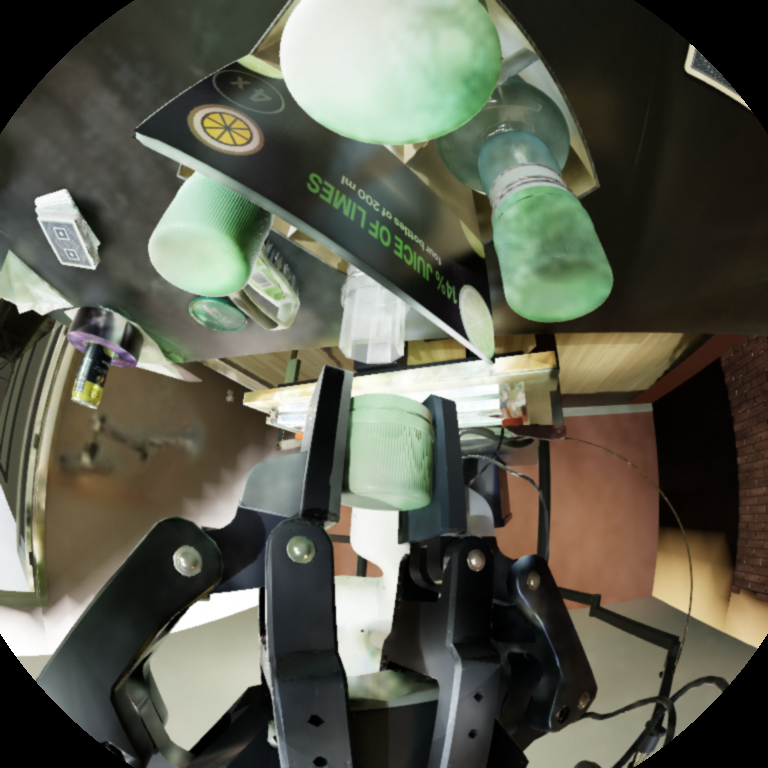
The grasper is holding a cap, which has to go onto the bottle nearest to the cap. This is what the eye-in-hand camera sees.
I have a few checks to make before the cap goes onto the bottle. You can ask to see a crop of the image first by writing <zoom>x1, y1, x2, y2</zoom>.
<zoom>260, 280, 540, 560</zoom>
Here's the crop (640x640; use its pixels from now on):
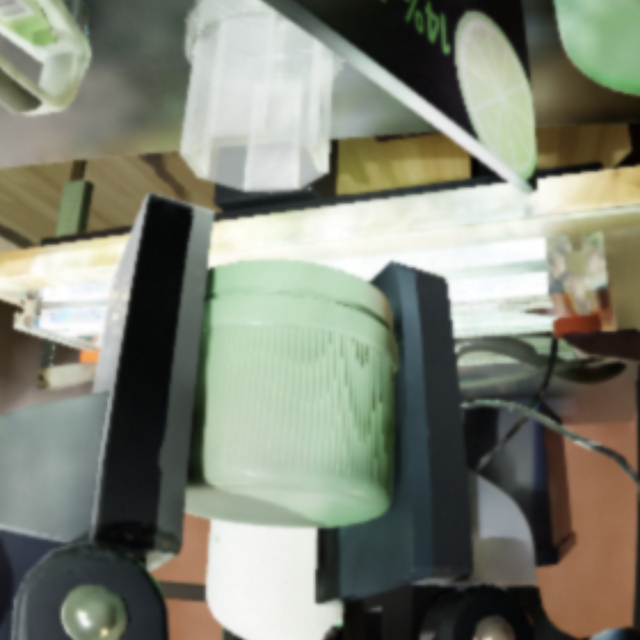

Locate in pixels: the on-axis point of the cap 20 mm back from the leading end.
[271, 483]

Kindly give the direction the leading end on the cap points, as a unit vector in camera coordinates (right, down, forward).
[0.06, -0.84, 0.54]

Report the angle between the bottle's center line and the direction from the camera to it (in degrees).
65°

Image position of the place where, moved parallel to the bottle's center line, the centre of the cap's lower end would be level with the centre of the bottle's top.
[294, 134]

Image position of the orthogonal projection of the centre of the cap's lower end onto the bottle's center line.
[241, 327]

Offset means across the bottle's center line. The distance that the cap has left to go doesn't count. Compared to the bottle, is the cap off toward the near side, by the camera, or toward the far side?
Toward the near side, 9.4 mm.

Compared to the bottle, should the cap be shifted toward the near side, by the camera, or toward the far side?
Toward the far side, 9.4 mm.

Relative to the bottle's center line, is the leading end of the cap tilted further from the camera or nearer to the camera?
further

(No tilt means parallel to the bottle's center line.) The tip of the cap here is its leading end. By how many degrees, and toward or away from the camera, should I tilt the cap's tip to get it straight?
13 degrees, toward the camera.
